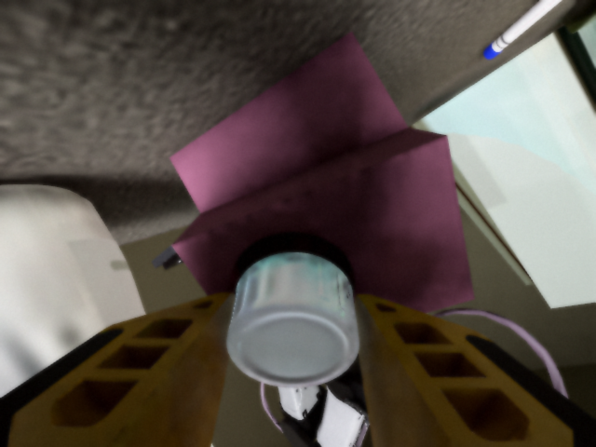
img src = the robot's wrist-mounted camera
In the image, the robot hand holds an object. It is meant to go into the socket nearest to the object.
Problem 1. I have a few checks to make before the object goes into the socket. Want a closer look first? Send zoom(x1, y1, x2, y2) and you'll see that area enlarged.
zoom(180, 150, 410, 380)
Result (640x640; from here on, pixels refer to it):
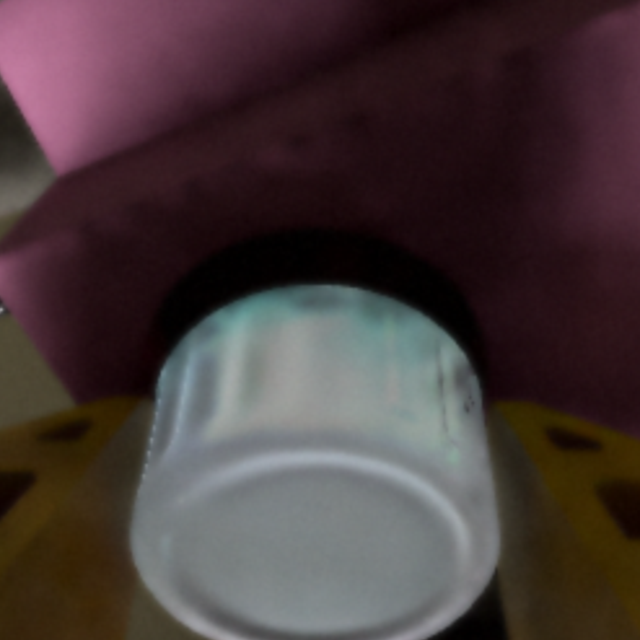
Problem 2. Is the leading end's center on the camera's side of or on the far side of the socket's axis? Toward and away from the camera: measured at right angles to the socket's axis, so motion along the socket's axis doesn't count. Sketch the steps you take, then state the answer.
Leading end at (318, 415), socket at (315, 382)
Gap along the axis ≈ 3.0 mm
Pushed straight in, it lands at (319, 400)
Its miss has a component of 18.2 px away from the camera
Scale that way ≈ 5.48 px/mm
Offset = 18.2 / 5.48 = 3.3 mm
Final answer: far side
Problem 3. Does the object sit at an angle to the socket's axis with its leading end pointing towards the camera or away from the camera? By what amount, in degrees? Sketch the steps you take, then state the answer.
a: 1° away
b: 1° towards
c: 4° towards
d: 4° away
If it were straight, the object would be seen about 41° from end-on
It's seen about 45° from end-on
Its rear end leans 45 - 41 = 4° away from the camera, so its leading end points towards the camera
Final answer: c
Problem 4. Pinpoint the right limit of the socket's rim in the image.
(487, 387)
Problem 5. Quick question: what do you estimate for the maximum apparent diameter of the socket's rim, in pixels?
347
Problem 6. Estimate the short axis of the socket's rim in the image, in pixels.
278
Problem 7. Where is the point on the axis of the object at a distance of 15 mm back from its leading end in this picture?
(316, 504)
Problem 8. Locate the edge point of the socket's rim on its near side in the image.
(319, 228)
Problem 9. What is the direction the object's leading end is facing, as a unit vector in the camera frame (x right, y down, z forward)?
[0.01, -0.48, 0.88]
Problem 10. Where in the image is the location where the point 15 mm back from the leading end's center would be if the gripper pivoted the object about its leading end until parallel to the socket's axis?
(316, 498)
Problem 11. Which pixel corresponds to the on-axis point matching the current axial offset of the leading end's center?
(314, 396)
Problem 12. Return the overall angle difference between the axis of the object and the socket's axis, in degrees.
4
